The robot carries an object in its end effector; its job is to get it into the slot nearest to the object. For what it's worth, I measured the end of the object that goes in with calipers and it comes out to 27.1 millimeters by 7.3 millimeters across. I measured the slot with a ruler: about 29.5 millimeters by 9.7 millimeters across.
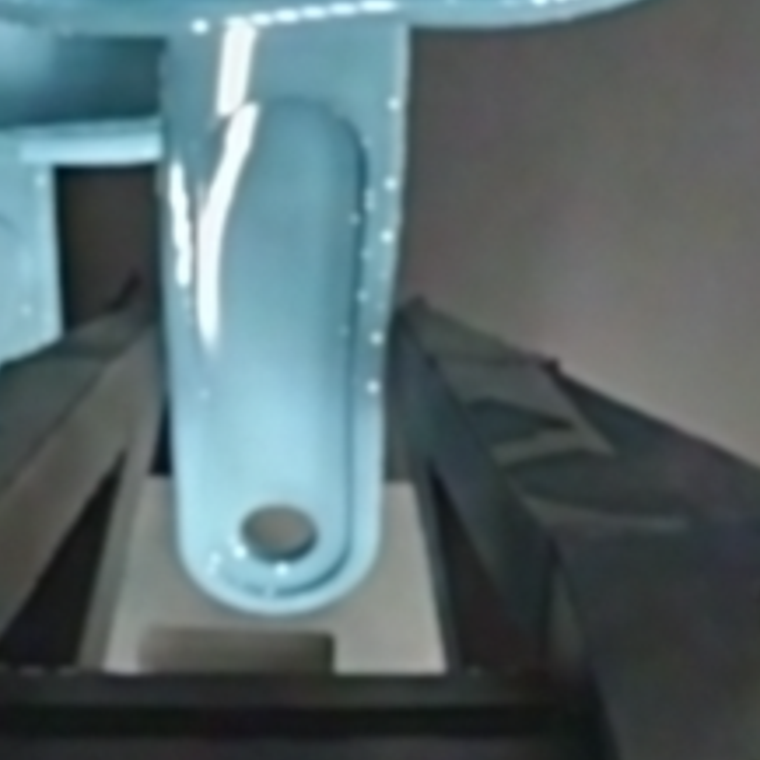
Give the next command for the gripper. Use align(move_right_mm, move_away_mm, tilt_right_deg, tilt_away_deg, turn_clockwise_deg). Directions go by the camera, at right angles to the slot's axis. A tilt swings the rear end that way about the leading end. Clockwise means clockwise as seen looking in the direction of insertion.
align(-5.5, 0.6, -1, -4, 1)
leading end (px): [274, 598]
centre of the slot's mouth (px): [236, 653]
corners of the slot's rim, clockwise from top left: [140, 623], [335, 630], [336, 682], [134, 675]
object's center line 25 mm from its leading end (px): [278, 461]
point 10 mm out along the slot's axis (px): [235, 610]
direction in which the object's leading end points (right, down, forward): [-0.04, 0.82, 0.57]
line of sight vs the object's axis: 44°
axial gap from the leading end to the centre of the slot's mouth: 13.5 mm
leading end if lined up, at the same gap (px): [235, 595]
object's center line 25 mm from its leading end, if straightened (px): [276, 472]
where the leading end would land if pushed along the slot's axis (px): [273, 656]
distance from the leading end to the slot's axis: 5.5 mm
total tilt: 5°
